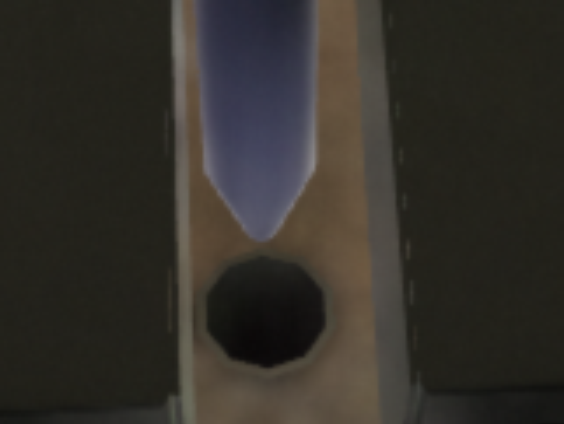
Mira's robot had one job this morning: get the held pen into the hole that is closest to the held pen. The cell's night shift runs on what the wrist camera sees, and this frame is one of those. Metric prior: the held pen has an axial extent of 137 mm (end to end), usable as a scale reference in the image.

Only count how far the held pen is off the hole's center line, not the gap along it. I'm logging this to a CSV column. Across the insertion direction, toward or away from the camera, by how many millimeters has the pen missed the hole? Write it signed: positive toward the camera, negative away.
-5
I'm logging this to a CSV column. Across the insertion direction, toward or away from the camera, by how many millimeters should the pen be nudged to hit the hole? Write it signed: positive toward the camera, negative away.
5
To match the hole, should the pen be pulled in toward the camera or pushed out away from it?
Pulled in
